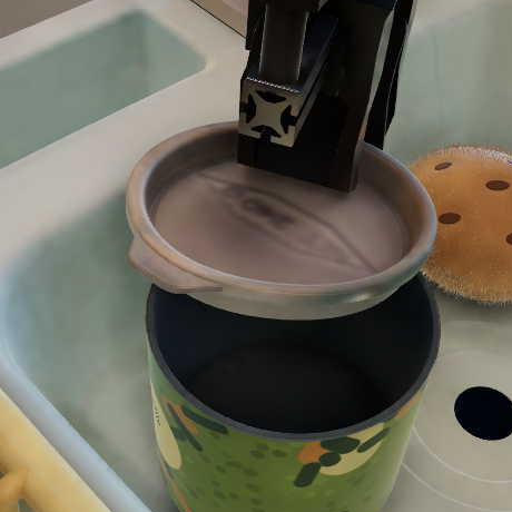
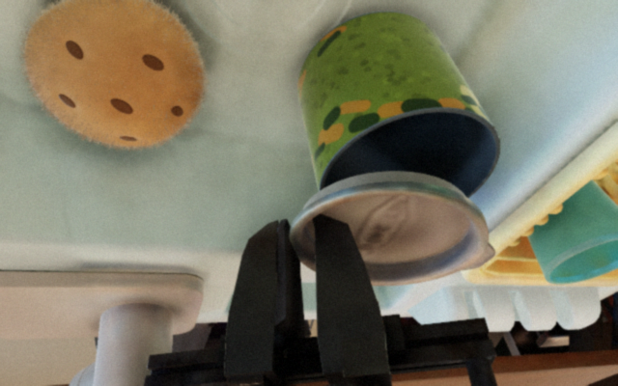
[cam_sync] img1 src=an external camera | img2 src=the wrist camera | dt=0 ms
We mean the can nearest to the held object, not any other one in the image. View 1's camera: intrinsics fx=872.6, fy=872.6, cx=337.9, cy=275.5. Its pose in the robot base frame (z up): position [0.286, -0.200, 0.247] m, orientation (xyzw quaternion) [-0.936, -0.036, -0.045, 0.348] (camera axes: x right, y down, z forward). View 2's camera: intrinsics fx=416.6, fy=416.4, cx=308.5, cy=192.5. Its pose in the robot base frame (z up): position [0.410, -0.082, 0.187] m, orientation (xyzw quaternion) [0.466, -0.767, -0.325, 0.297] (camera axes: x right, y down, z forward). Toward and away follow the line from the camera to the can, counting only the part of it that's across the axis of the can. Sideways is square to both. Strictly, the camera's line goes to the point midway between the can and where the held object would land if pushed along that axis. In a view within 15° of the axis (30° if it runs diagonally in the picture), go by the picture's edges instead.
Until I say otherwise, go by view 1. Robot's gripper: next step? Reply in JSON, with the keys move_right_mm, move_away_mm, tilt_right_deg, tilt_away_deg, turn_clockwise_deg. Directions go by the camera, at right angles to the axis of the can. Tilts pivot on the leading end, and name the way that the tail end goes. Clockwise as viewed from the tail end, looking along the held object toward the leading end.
{"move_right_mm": 5.1, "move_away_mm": -12.8, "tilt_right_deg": -2, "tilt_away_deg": -11, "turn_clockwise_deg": 0}
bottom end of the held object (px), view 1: [279, 232]
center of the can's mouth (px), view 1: [295, 310]
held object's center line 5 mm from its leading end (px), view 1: [282, 212]
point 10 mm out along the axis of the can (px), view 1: [299, 280]
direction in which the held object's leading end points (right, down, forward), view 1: [-0.16, 0.78, 0.61]
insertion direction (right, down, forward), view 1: [-0.11, 0.65, 0.75]
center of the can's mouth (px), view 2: [408, 179]
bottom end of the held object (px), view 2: [385, 223]
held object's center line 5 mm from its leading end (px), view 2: [386, 235]
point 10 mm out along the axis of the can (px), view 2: [417, 202]
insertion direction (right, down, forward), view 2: [-0.15, -0.78, 0.61]
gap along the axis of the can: 10.4 mm
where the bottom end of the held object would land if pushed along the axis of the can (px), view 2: [377, 199]
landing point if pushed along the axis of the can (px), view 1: [276, 263]

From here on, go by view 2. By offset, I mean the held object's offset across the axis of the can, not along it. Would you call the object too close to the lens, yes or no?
No
